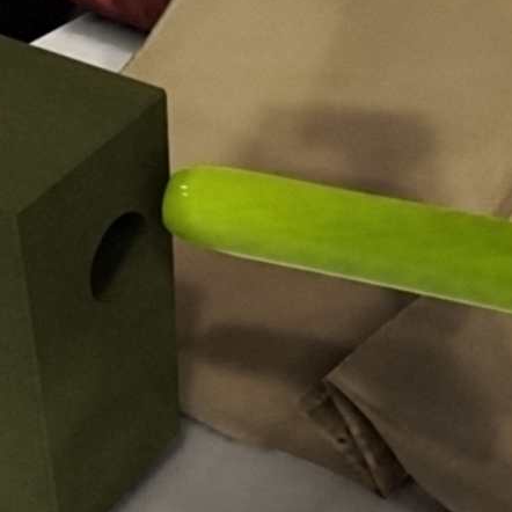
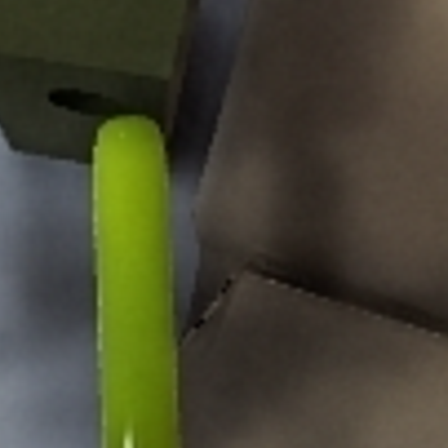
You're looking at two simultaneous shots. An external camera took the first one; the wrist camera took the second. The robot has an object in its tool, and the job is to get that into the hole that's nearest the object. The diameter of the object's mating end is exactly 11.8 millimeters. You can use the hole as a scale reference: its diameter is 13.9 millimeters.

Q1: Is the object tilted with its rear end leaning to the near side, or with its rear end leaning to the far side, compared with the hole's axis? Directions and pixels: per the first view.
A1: far side
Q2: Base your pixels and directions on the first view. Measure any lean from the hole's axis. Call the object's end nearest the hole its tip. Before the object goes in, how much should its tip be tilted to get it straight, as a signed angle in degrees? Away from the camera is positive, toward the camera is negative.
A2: +11°
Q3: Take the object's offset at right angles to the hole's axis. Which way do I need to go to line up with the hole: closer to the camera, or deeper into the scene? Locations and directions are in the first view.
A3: Closer to the camera.
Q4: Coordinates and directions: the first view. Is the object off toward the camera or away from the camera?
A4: away from the camera
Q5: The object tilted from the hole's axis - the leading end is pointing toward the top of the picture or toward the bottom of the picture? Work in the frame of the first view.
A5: down
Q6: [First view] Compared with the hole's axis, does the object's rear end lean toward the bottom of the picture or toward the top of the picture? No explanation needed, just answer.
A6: up
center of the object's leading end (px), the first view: (169,198)
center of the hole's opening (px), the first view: (119,258)
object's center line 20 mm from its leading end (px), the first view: (308,226)
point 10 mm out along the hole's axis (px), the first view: (179,282)
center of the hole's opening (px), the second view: (87,103)
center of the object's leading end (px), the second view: (127,120)
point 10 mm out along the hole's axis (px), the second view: (74,162)
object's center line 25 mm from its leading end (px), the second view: (134,277)
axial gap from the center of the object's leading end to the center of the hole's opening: 3.6 mm
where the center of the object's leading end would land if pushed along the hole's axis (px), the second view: (132,98)
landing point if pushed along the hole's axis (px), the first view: (148,190)
